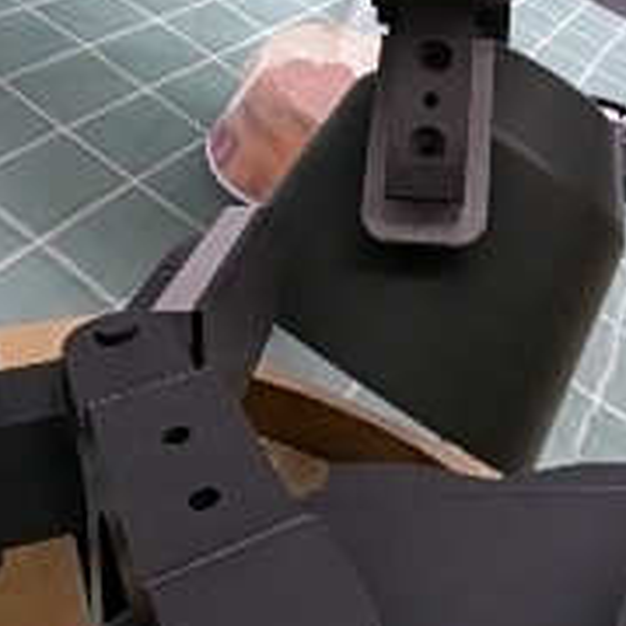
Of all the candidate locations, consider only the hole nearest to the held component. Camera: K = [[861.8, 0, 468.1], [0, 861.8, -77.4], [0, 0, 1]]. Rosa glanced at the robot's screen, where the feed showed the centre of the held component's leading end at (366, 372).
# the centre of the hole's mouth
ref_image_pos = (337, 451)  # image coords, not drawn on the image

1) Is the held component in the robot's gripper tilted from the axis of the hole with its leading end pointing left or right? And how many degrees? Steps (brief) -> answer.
Leading end at (366, 372)
50 mm back along its center line: (487, 161)
If it were straight, that would be at (457, 142)
The difference has a component of 35.2 px right
At about 4.41 px/mm, that's 35.2 / 4.41 = 8.0 mm
Its back end leans asin(8.0 / 50) = 9° that way, so its leading end points left
Answer: Left, 9°

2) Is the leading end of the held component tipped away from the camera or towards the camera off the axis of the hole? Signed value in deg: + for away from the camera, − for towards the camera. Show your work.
If it were straight, the held component would be seen about 82° from end-on
It's seen about 87° from end-on
Its back end leans 87 - 82 = 5° away from the camera, so its leading end points towards the camera
Answer: -5
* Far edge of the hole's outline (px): (352, 413)
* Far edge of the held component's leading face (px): (368, 361)
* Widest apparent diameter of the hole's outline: 398 px
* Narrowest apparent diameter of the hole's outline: 102 px
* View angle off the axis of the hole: 78°
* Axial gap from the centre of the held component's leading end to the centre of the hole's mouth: 15.2 mm
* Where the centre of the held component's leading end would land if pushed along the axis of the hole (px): (335, 450)
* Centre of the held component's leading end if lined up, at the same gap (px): (368, 372)
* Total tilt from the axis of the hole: 10°
